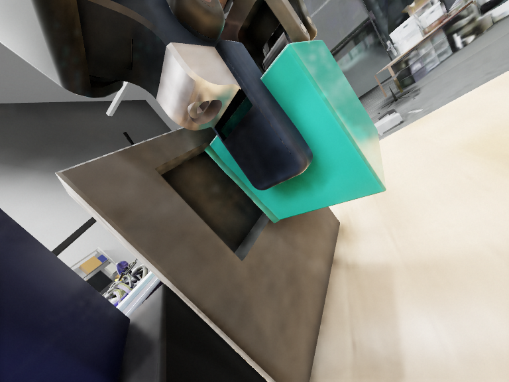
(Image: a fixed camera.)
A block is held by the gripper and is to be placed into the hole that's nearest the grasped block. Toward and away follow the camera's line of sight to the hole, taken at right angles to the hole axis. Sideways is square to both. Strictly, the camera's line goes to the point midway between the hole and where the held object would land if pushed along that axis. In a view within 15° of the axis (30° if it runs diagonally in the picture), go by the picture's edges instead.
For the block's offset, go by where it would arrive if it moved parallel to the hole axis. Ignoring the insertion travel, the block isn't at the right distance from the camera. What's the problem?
It's too far from the camera.
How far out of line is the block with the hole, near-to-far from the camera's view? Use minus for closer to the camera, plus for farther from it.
+19.8 mm
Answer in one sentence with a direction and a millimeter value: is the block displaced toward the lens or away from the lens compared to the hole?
It is displaced 19.8 mm away from the lens.
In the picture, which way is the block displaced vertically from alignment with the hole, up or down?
Up
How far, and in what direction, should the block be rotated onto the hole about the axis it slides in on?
6 degrees clockwise
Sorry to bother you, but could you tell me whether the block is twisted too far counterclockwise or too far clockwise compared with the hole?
Counterclockwise
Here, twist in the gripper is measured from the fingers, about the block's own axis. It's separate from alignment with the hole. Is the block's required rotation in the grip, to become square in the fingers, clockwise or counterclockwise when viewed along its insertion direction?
Clockwise
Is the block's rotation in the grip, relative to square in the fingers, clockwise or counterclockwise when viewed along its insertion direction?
Counterclockwise
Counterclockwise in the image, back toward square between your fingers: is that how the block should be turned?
No
